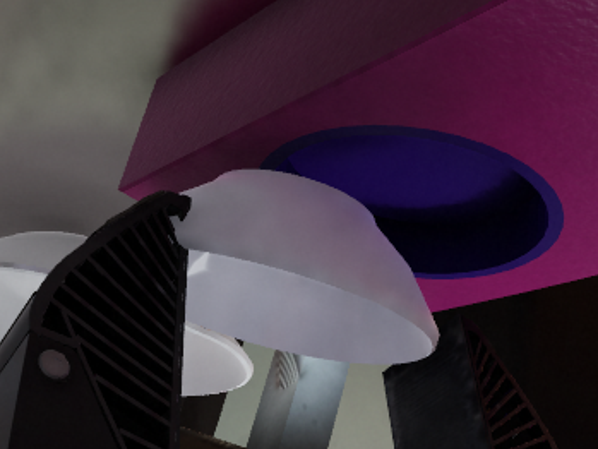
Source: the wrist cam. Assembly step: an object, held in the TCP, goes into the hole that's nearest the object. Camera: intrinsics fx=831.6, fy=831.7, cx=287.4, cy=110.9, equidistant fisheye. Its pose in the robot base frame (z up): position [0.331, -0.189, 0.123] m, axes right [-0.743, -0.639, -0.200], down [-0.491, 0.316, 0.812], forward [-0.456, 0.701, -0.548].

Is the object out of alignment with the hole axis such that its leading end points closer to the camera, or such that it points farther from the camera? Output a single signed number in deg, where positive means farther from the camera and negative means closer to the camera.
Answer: -6

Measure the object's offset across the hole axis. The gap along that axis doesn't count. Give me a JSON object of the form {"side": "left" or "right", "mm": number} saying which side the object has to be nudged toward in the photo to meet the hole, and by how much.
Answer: {"side": "right", "mm": 24.6}

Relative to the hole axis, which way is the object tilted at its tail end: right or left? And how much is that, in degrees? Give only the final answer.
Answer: Left, 3°

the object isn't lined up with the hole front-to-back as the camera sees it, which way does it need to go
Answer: back, away from the camera

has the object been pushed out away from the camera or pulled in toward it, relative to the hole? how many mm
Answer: pulled in toward the camera, 7.2 mm

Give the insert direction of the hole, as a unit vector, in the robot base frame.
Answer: [0.00, 0.00, -1.00]

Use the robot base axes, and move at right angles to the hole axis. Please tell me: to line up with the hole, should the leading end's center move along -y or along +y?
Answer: -y

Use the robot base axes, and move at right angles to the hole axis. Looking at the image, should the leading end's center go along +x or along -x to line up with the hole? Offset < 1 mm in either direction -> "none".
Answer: -x

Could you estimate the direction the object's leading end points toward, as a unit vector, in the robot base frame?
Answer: [0.03, -0.12, -0.99]

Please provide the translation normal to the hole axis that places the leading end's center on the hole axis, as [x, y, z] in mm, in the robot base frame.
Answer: [-23.6, -10.2, 0.0]
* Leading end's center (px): (293, 207)
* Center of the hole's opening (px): (407, 214)
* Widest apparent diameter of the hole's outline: 281 px
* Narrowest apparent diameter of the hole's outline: 134 px
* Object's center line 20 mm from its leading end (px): (269, 295)
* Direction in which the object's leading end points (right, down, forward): [0.25, -0.86, 0.45]
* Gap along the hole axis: 7.2 mm
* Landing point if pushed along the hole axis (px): (300, 178)
